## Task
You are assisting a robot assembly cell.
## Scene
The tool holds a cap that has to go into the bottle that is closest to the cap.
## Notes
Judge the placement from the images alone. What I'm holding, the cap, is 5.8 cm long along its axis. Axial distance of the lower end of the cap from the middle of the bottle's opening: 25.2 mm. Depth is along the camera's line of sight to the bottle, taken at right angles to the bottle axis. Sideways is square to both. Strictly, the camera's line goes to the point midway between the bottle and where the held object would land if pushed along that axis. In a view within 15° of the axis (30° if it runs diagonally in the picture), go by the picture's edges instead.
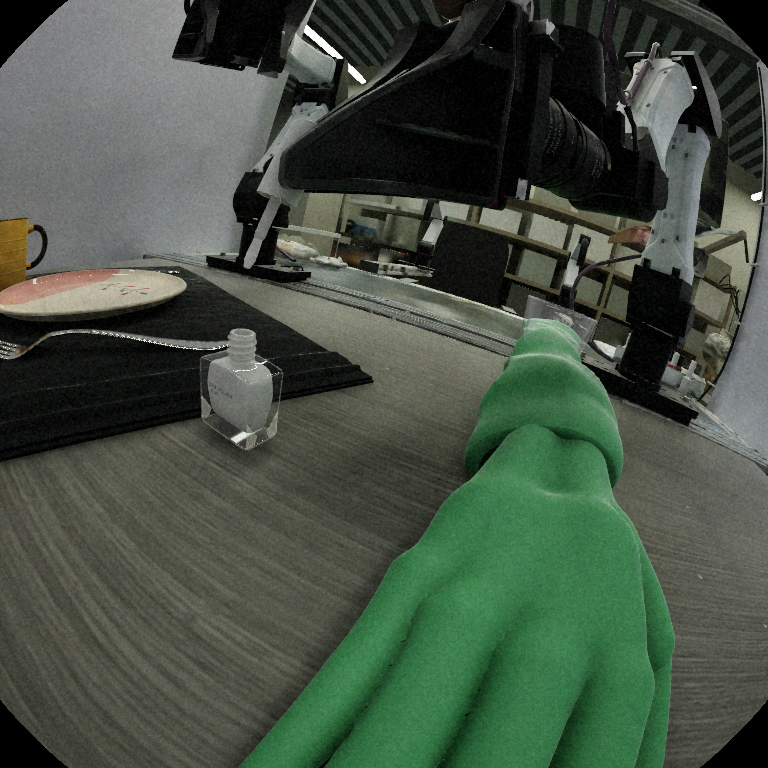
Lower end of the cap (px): [246, 267]
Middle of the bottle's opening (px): [242, 332]
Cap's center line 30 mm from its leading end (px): [279, 192]
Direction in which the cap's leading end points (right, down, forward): [-0.42, 0.87, 0.25]
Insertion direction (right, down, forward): [-0.22, 0.90, 0.38]
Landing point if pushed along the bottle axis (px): [239, 333]
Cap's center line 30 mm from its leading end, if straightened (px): [261, 186]
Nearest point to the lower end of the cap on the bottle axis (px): [250, 267]
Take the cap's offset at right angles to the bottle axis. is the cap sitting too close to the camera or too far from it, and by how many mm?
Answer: too close to the camera, 2.0 mm
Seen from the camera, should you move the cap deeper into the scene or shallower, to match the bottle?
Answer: Deeper
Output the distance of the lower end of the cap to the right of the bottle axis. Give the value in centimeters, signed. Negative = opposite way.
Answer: -0.15
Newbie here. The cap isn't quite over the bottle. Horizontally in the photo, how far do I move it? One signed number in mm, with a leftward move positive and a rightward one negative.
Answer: -1.5 mm
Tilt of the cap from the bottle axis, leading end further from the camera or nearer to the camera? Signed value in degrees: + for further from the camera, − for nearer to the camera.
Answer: -1
